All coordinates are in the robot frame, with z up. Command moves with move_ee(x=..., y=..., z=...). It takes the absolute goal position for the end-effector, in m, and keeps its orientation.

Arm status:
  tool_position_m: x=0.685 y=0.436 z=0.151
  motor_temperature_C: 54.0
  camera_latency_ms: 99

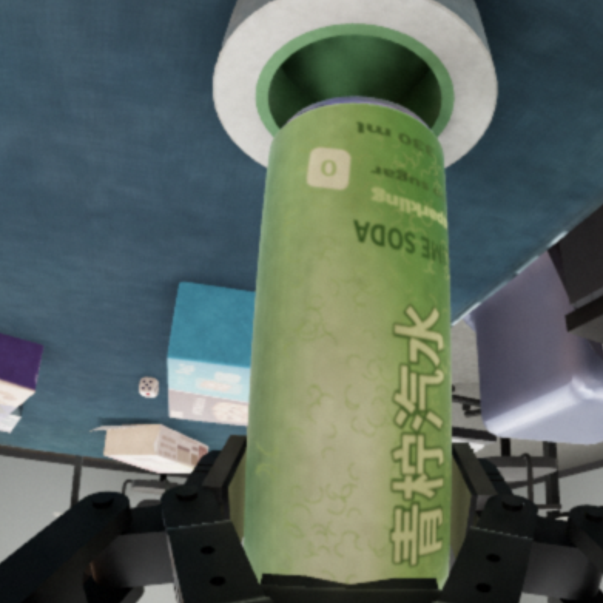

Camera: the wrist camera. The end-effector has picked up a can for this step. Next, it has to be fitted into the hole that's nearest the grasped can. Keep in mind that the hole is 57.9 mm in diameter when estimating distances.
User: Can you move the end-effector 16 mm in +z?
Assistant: move_ee(x=0.685, y=0.436, z=0.167)
